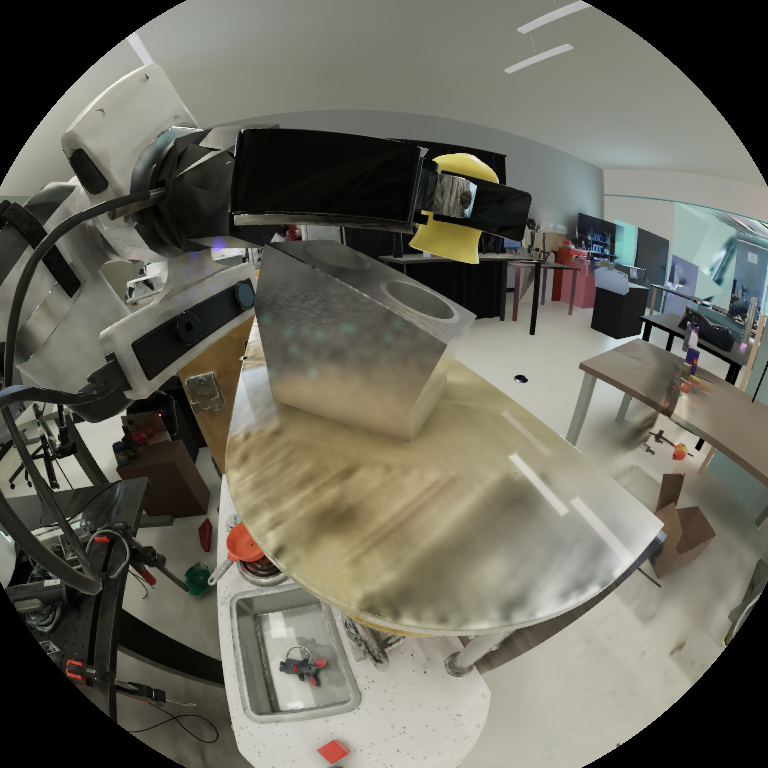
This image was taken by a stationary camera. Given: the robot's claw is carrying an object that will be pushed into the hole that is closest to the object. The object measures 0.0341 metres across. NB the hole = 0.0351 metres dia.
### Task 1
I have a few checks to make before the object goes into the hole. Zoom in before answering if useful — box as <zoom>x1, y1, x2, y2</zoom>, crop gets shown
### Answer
<zoom>290, 100, 560, 370</zoom>
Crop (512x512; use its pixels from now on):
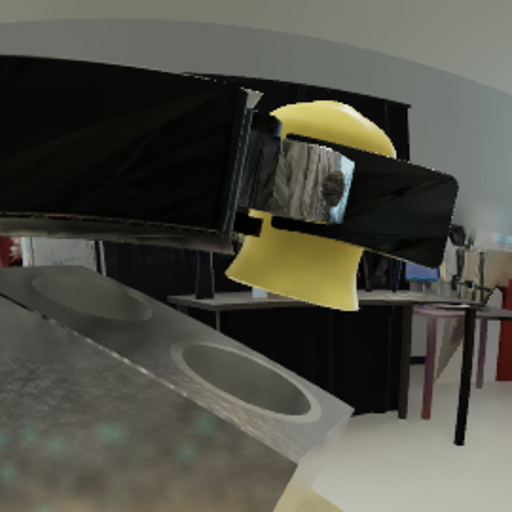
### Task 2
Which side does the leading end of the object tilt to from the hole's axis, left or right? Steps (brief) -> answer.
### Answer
Leading end at [291, 291]
30 mm back along its center line: [320, 177]
If it were straight, that would be at [341, 184]
The difference has a component of 22.5 px left
At about 4.24 px/mm, that's 22.5 / 4.24 = 5.3 mm
Its back end leans asin(5.3 / 30) = 10° that way, so its leading end points right
Answer: right
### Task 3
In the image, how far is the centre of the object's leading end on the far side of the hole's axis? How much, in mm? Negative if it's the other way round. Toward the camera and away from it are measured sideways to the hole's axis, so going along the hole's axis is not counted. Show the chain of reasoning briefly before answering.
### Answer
Leading end at [291, 291], hole at [247, 377]
Gap along the axis ≈ 23.8 mm
Pushed straight in, it lands at [253, 372]
Its miss has a component of 7.3 px away from the camera
Scale that way ≈ 1.13 px/mm
Offset = 7.3 / 1.13 = 6.5 mm
Answer: +6.5
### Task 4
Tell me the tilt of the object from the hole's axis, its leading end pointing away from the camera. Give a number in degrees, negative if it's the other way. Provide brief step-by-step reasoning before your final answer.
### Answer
If it were straight, the object would be seen about 82° from end-on
It's seen about 85° from end-on
Its back end leans 85 - 82 = 3° away from the camera, so its leading end points towards the camera
Answer: -3
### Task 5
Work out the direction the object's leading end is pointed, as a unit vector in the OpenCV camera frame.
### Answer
[-0.19, 0.82, 0.53]
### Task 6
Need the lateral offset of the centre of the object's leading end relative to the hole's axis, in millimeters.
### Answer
6.5 mm
